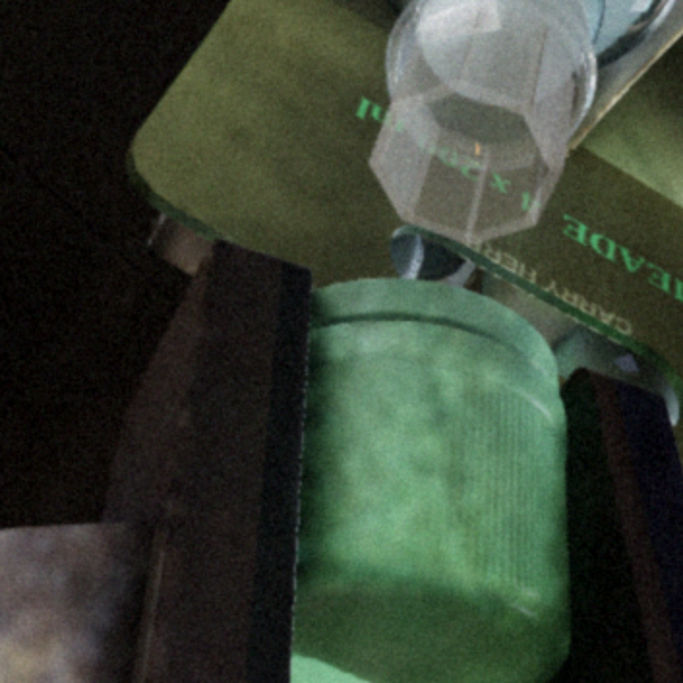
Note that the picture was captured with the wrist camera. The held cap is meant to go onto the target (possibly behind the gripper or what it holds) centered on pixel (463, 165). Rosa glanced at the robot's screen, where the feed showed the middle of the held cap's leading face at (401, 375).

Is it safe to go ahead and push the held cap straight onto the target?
Not yet. Swing the held cap's back end 10° left and 10° towards the camera, pivoting on its leading end. Move the held cap 0.0020 m away from the camera. Then push it straight on.
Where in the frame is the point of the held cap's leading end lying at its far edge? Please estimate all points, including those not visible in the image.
(375, 455)
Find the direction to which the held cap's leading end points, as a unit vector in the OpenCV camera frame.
[0.05, -0.72, 0.70]
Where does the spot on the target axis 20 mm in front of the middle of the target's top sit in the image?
(431, 282)
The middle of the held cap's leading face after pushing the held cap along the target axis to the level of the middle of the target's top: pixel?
(463, 149)
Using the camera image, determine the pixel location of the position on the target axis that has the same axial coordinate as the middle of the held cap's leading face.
(401, 393)
